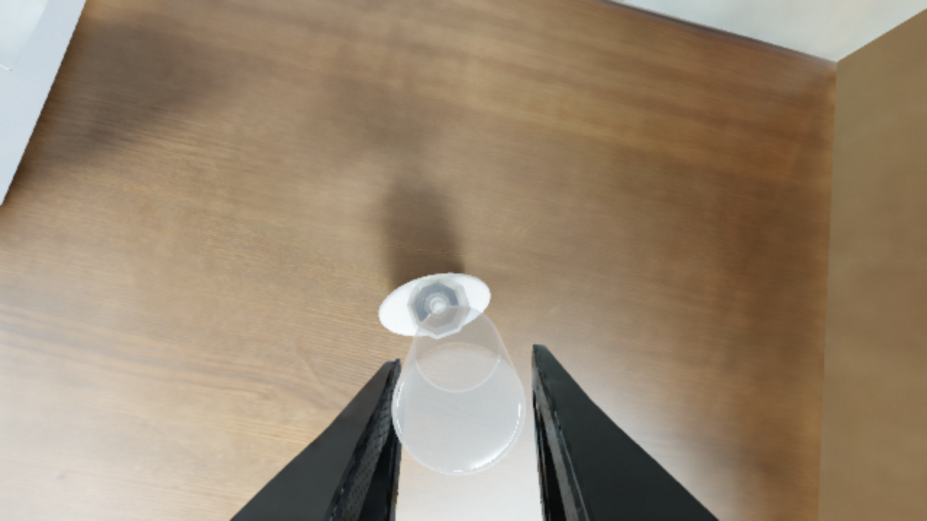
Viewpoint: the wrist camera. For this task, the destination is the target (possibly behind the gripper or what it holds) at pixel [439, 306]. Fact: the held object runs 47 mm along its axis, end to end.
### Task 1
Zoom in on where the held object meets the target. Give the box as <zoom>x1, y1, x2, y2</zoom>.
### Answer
<zoom>330, 210, 590, 470</zoom>
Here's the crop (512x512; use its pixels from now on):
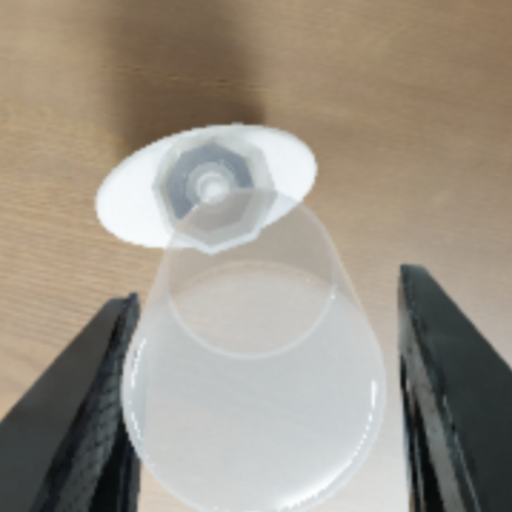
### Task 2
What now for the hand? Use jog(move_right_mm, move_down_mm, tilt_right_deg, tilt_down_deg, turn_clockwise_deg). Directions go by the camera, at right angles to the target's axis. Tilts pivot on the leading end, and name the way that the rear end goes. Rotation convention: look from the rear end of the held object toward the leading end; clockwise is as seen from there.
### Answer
jog(-5.9, -14.6, 4, -8, 0)
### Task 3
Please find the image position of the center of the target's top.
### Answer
(214, 190)
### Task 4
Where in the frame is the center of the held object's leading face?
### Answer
(250, 273)
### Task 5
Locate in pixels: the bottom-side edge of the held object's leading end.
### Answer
(250, 359)
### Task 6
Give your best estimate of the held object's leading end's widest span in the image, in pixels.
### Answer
175 px
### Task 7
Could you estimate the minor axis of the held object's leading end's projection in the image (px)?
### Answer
171 px
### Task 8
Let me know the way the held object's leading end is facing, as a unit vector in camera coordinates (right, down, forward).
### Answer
[-0.03, -0.03, 1.00]
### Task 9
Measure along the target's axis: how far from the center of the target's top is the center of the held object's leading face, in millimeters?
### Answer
Unclear from nearly end-on: about 7 to 22 mm. A side view would help.
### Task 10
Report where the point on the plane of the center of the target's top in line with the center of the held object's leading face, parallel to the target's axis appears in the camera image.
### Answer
(243, 261)
